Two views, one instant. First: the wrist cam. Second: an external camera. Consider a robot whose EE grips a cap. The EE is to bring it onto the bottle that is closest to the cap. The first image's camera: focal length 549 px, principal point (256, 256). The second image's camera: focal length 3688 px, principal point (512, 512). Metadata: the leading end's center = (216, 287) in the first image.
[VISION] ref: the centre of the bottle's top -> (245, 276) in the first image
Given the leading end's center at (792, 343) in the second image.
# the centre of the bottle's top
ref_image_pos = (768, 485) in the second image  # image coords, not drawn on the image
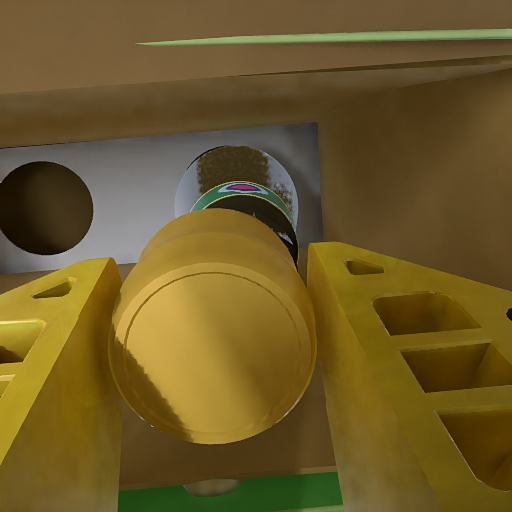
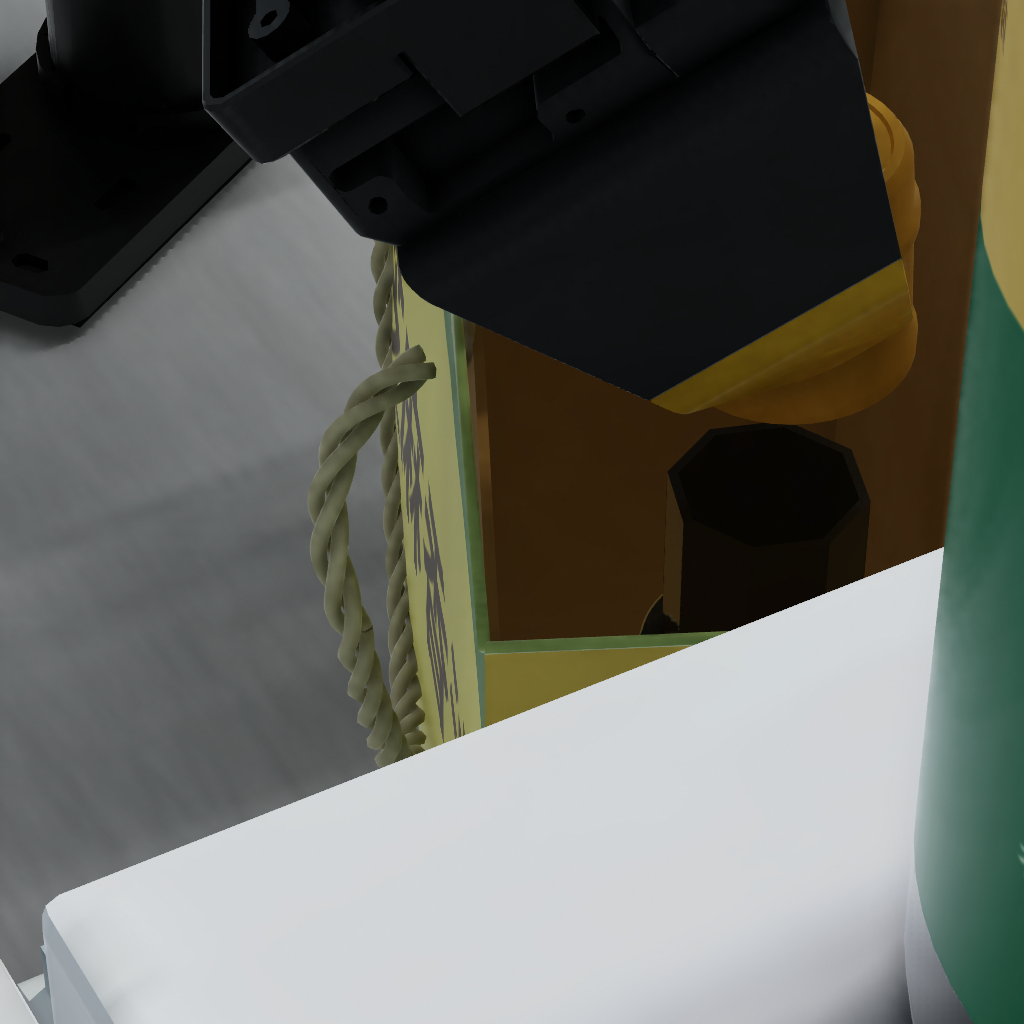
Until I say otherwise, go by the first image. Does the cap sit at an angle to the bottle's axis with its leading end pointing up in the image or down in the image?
up
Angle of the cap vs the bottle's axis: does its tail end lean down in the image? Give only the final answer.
yes
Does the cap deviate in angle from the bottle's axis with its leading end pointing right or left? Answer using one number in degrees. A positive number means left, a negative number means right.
0
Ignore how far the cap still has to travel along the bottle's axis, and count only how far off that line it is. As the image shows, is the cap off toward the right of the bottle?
No
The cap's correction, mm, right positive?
6.5 mm
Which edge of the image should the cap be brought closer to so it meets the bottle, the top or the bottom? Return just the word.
bottom
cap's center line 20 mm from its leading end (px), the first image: (214, 322)
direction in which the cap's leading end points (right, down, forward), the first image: [-0.05, -0.25, 0.97]
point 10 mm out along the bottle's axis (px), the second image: (772, 431)
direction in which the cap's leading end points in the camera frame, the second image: [0.06, 0.74, 0.68]
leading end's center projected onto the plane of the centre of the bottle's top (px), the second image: (785, 455)
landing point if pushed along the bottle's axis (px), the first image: (218, 266)
